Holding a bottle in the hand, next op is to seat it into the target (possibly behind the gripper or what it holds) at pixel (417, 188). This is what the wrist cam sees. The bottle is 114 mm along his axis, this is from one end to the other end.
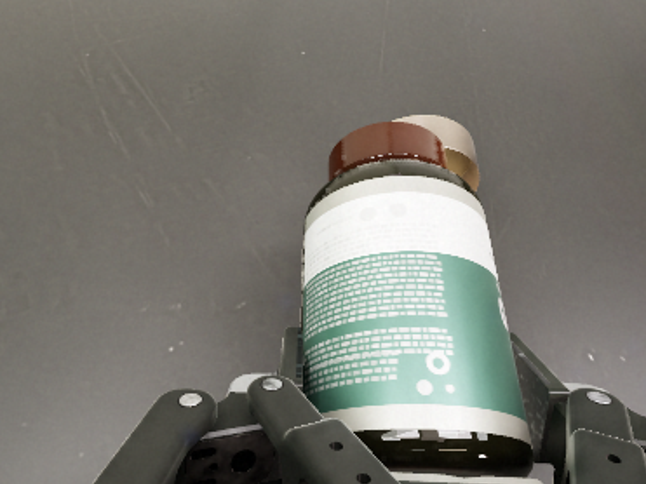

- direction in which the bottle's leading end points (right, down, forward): [0.04, -0.85, 0.52]
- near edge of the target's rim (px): (413, 147)
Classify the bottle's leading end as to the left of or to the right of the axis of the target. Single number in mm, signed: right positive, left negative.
-11
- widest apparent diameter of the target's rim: 121 px
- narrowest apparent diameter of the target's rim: 75 px
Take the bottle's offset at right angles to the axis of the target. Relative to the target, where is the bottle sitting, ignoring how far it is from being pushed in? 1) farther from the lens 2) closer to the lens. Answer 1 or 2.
2
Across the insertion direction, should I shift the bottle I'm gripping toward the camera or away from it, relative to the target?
I should shift it away from the camera.
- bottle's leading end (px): (385, 163)
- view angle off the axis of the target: 50.1°
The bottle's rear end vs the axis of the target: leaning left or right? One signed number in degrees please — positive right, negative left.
-1.1
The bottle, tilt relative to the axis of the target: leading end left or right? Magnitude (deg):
1.1° right
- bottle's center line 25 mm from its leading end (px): (389, 215)
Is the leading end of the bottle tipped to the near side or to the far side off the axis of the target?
near side
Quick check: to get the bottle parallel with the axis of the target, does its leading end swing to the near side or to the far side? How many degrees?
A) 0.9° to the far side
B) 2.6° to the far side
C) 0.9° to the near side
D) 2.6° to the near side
B
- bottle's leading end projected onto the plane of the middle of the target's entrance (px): (384, 149)
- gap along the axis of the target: 8 mm
